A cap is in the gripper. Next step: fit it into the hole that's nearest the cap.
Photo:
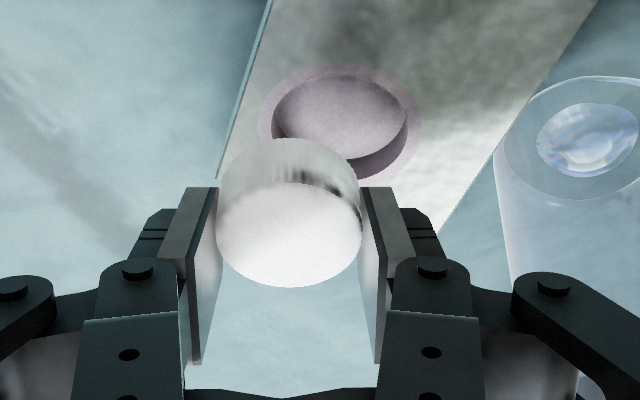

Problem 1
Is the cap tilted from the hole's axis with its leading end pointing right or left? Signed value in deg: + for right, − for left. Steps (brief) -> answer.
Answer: Leading end at (289, 190)
10 mm back along its center line: (289, 220)
If it were straight, that would be at (286, 222)
The difference has a component of 3.0 px right
At about 4.58 px/mm, that's 3.0 / 4.58 = 0.7 mm
Its tail end leans asin(0.7 / 10) = 4° that way, so its leading end points left
=> -4
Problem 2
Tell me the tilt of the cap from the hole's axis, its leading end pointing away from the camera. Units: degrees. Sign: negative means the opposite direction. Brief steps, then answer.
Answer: If it were straight, the cap would be seen about 44° from end-on
It's seen about 40° from end-on
Its tail end leans 44 - 40 = 4° toward the camera, so its leading end points away from the camera
=> 4
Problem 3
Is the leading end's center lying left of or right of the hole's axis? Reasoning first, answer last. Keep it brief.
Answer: Leading end at (289, 190), hole at (339, 131)
Gap along the axis ≈ 30.1 mm
Pushed straight in, it lands at (299, 110)
Its miss has a component of 41.7 px left
Scale that way ≈ 3.81 px/mm
Offset = 41.7 / 3.81 = 10.9 mm
=> Left
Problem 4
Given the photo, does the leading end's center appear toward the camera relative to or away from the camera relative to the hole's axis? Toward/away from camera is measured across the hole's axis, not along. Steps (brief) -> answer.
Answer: Leading end at (289, 190), hole at (339, 131)
Gap along the axis ≈ 30.1 mm
Pushed straight in, it lands at (299, 110)
Its miss has a component of 18.2 px toward the camera
Scale that way ≈ 3.01 px/mm
Offset = 18.2 / 3.01 = 6.0 mm
=> Toward
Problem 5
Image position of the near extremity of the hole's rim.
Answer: (345, 74)
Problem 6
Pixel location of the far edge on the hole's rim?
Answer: (333, 181)
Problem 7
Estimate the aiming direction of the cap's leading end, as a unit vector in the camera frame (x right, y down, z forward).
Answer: [-0.02, -0.66, 0.75]
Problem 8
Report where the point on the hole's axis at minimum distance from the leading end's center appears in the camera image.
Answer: (335, 212)
